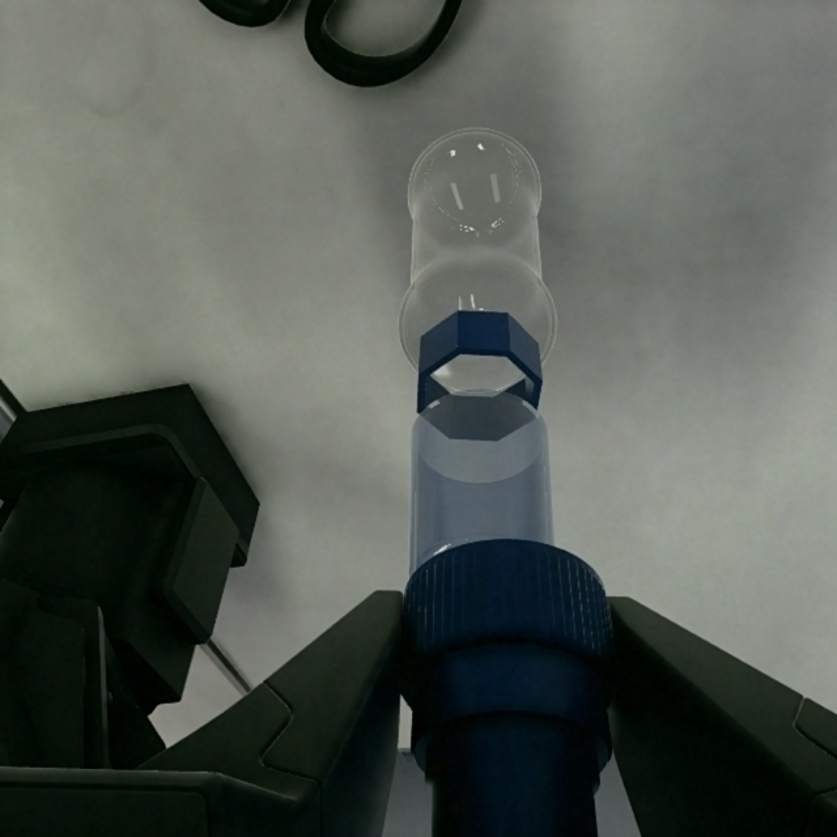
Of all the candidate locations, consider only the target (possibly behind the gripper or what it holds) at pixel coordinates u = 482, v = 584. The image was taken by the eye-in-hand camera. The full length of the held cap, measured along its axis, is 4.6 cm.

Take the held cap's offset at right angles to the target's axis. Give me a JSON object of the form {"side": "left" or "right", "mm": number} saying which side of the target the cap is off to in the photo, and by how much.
{"side": "right", "mm": 3}
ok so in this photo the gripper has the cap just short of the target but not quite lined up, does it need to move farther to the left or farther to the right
farther to the left
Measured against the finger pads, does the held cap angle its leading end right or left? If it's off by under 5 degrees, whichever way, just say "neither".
neither
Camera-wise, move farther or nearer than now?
Nearer
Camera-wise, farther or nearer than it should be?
Farther
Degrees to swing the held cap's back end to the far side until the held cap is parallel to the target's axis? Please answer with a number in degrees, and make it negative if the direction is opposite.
1
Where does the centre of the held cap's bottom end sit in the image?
(503, 601)
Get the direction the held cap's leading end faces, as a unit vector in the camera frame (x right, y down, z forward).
[0.04, -0.67, 0.74]
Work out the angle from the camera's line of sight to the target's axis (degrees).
55 degrees
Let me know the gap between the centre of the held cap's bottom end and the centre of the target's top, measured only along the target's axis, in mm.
1 mm
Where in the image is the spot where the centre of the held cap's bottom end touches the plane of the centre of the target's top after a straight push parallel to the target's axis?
(503, 595)
